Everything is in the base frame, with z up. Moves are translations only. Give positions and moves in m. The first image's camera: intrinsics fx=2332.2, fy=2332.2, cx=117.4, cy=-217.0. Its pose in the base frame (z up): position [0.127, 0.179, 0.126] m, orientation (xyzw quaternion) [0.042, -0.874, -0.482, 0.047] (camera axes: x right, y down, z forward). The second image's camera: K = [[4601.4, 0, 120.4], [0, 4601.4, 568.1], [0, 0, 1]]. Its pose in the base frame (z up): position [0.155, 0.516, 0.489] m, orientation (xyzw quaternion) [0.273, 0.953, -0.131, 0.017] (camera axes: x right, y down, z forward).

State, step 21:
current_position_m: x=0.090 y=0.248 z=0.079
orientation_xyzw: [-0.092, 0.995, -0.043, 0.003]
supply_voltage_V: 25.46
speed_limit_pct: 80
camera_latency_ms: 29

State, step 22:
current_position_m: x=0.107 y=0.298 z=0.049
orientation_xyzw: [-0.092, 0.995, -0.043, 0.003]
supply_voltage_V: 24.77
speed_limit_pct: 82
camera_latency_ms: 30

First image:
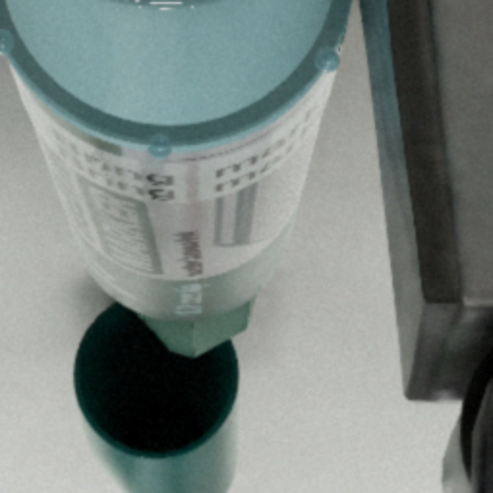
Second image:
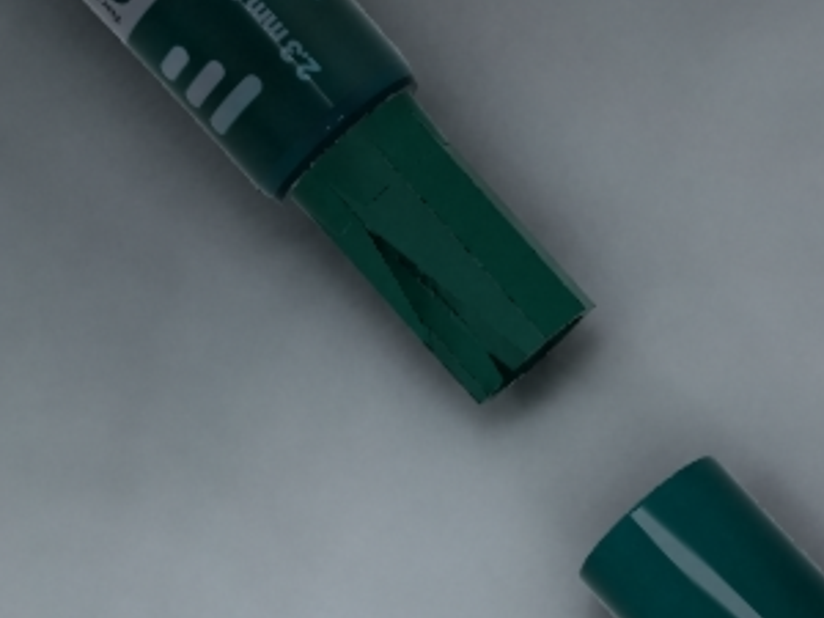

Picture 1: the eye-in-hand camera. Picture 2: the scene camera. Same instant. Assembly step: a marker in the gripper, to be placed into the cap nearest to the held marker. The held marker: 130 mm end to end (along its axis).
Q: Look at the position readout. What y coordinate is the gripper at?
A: 0.298 m

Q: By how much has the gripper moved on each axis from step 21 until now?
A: x=0.017 y=0.050 z=-0.030
